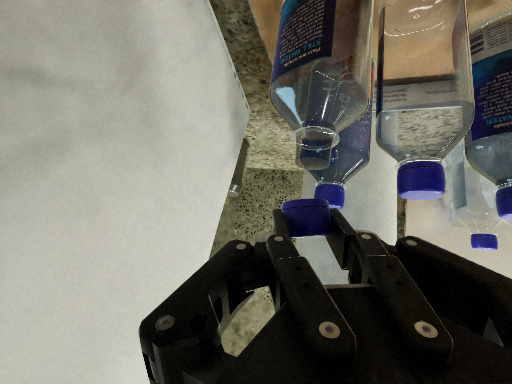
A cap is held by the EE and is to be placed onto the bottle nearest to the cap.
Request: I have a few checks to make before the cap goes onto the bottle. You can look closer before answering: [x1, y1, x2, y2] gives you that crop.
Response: [250, 130, 390, 270]
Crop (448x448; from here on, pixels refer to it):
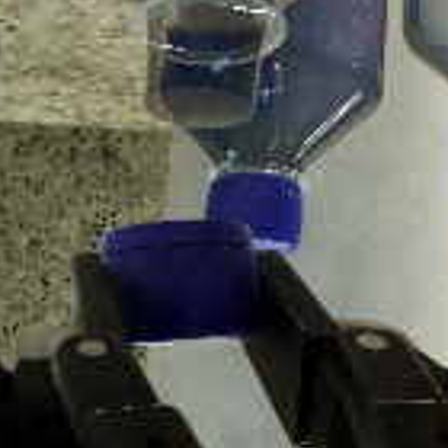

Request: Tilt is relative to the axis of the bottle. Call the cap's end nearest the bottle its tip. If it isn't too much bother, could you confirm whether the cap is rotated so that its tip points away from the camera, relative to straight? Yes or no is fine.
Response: No

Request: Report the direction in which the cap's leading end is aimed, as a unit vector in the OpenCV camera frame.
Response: [-0.04, -0.98, 0.19]

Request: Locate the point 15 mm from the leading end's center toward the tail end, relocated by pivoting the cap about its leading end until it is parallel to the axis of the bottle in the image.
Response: (166, 305)

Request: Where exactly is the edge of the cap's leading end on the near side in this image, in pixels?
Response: (176, 219)

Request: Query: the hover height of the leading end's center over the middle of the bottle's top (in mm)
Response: 28

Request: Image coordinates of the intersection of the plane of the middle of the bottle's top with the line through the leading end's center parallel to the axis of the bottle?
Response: (187, 101)

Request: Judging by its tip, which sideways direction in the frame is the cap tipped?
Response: Left

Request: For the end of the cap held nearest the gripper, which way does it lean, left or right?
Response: right

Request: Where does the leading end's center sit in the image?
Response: (174, 231)

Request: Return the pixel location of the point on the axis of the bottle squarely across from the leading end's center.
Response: (186, 236)

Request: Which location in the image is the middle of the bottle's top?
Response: (198, 109)

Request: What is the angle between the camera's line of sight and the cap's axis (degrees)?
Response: 81.8
